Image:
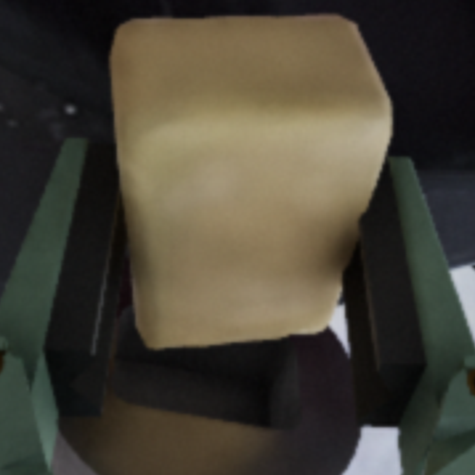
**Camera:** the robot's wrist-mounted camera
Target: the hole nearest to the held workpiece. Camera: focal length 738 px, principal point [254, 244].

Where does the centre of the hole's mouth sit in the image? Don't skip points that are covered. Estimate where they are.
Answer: [210, 364]

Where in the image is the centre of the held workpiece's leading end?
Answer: [229, 296]

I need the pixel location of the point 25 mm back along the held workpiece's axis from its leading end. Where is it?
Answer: [236, 233]

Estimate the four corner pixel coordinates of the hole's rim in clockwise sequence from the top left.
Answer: [123, 300], [295, 334], [303, 434], [107, 401]

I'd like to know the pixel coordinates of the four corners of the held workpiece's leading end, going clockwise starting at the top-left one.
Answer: [137, 259], [301, 245], [325, 335], [146, 354]

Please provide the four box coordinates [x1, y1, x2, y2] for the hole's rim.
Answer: [107, 300, 303, 434]

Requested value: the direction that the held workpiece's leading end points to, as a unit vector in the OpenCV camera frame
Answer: [-0.09, 0.61, 0.79]

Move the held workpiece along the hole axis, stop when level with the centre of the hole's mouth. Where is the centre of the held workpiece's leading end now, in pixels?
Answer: [212, 336]

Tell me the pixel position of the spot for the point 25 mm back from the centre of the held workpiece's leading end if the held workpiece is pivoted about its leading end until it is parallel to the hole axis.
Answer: [260, 221]

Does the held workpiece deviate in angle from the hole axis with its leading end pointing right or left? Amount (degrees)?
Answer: 9° right

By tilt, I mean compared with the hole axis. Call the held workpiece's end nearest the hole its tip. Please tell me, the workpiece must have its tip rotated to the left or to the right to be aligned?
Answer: To the left.

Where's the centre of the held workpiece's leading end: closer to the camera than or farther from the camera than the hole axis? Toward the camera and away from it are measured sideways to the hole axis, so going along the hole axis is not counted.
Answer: Farther

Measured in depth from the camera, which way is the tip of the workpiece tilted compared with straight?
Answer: Away from the camera

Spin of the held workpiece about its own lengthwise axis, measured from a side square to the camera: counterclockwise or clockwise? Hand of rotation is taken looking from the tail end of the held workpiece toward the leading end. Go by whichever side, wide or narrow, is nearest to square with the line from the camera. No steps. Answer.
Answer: Counterclockwise

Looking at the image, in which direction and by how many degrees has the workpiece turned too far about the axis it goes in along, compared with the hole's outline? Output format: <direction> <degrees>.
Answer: counterclockwise 11

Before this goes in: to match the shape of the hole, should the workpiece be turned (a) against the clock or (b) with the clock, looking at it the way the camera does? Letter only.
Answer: b

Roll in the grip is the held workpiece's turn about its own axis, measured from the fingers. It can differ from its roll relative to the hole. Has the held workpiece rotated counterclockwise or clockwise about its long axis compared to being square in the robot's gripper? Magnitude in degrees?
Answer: 10° counterclockwise

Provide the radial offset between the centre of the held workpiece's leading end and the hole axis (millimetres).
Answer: 9.4

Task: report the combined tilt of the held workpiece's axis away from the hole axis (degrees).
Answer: 17
